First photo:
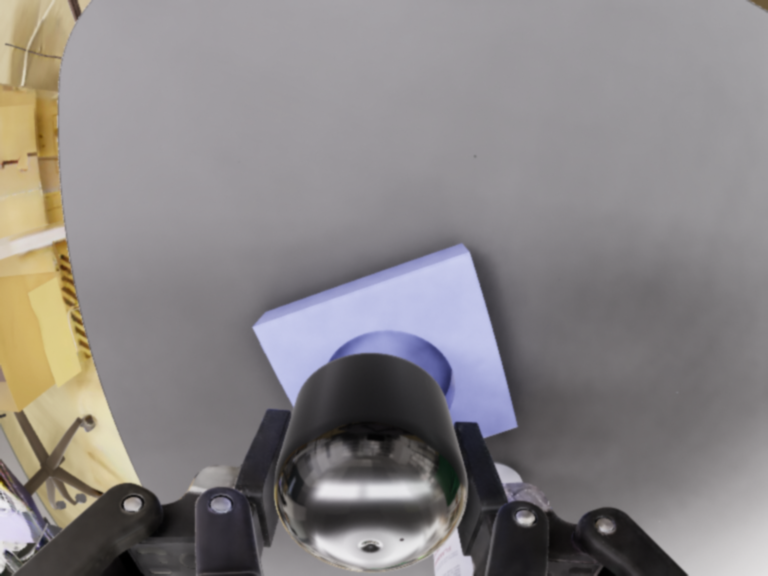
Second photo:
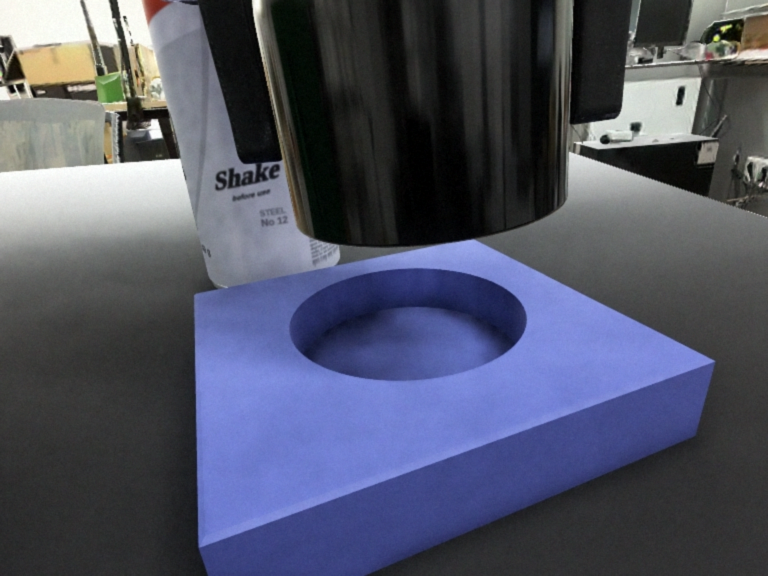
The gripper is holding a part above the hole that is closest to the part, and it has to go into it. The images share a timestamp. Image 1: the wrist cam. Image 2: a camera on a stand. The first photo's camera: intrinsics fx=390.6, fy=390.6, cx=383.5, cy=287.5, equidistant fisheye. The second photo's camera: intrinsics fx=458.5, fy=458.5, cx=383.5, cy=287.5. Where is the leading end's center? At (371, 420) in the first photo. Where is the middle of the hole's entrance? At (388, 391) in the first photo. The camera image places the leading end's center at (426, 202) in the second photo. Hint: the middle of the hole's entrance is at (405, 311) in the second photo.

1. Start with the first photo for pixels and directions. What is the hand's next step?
Swing the part's back end 3° to the left, pivoting on its leading end. Shift the part 0.0055 m to the right and 0.0043 m away from the viewer. Then push it straight in.
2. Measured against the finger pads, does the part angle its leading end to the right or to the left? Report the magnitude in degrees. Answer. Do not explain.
0°
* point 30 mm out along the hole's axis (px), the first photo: (386, 437)
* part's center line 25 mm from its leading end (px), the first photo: (370, 470)
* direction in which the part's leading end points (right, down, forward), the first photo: [-0.02, -0.29, 0.96]
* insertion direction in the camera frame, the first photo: [0.04, -0.29, 0.96]
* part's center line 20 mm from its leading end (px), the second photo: (417, 95)
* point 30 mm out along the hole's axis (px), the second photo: (398, 183)
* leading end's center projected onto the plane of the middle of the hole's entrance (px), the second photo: (430, 319)
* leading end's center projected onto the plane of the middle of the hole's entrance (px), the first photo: (375, 381)
